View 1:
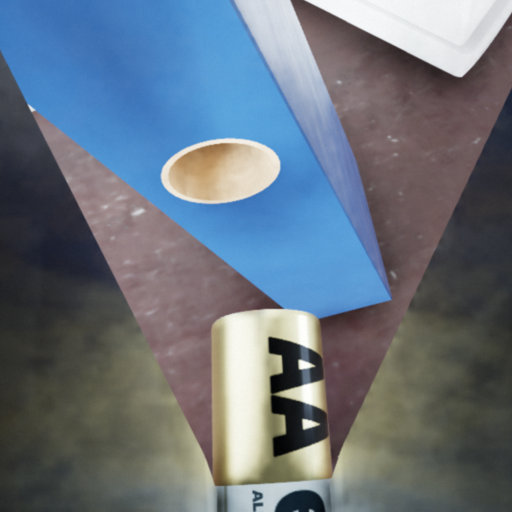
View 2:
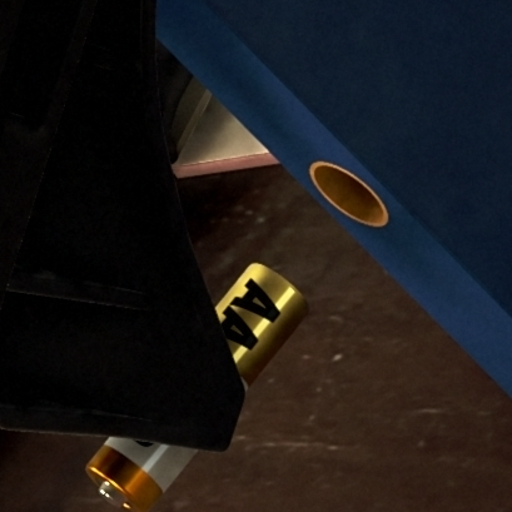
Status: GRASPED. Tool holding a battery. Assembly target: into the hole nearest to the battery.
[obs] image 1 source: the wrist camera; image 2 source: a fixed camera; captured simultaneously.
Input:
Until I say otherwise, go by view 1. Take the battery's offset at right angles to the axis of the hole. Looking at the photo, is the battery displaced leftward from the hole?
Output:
No
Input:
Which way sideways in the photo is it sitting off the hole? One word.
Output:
right
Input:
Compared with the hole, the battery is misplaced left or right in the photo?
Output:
Right
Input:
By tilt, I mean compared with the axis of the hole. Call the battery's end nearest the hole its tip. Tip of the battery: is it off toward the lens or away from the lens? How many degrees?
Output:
Toward the lens, 3°
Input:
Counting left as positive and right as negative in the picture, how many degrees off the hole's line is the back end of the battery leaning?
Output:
6°
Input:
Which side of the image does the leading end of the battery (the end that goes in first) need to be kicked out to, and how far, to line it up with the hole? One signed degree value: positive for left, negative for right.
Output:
6°
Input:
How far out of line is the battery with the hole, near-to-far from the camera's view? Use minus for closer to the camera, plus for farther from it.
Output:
-1.5 mm
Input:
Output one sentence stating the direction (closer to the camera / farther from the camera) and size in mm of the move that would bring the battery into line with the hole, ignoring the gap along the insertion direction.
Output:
Move it 1.5 mm farther from the camera.
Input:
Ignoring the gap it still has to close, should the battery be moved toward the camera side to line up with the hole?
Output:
No
